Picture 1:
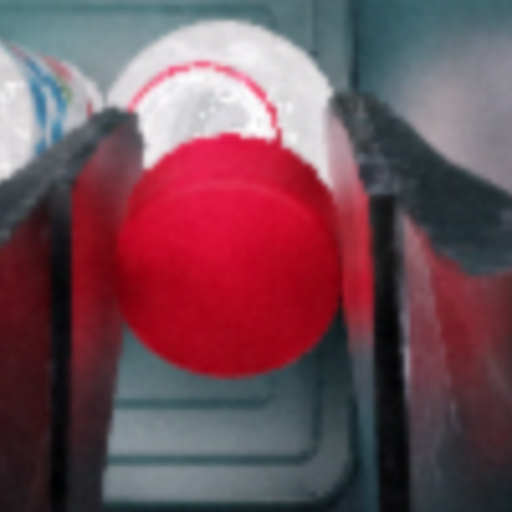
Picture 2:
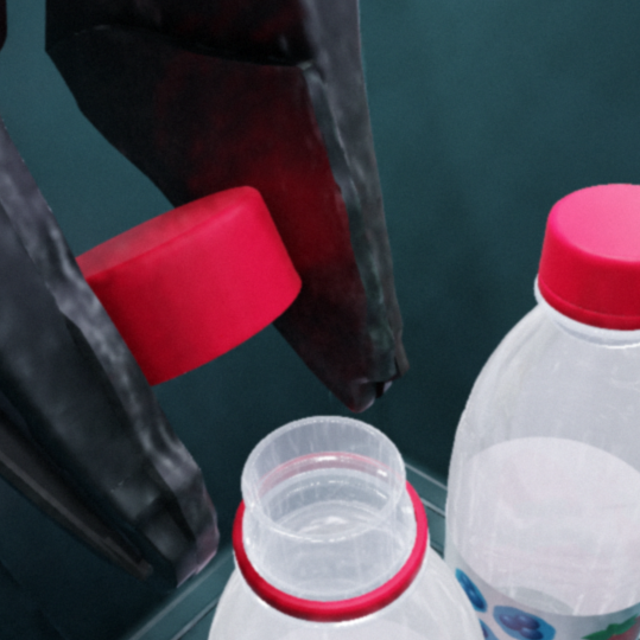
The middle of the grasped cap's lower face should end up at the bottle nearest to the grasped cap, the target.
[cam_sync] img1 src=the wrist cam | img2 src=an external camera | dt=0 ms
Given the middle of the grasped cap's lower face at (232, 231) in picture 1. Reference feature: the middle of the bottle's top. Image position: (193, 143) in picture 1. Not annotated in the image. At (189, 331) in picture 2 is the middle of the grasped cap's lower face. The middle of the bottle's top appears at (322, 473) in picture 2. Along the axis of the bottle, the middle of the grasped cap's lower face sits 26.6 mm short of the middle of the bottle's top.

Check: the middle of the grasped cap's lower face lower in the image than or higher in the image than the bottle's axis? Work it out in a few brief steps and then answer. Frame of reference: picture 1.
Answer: Leading end at (232, 231), bottle at (193, 143)
Gap along the axis ≈ 26.6 mm
Pushed straight on, it lands at (241, 217)
Its miss has a component of 73.9 px toward the bottom of the picture
Scale that way ≈ 5.75 px/mm
Offset = 73.9 / 5.75 = 12.9 mm
Answer: lower
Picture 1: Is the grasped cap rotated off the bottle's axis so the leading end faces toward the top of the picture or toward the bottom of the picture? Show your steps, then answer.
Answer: Leading end at (232, 231)
10 mm back along its center line: (228, 269)
If it were straight, that would be at (228, 238)
The difference has a component of 32.2 px toward the bottom of the picture
At about 7.59 px/mm, that's 32.2 / 7.59 = 4.2 mm
Its tail end leans asin(4.2 / 10) = 25° that way, so its leading end points toward the top of the picture
Answer: up
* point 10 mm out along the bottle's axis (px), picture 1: (187, 143)
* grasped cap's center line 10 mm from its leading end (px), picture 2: (153, 261)
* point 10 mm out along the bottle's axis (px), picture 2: (317, 427)
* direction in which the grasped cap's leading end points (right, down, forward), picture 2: [0.39, 0.84, 0.37]
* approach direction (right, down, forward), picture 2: [0.10, 0.73, 0.67]
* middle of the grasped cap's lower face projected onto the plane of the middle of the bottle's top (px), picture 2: (223, 465)
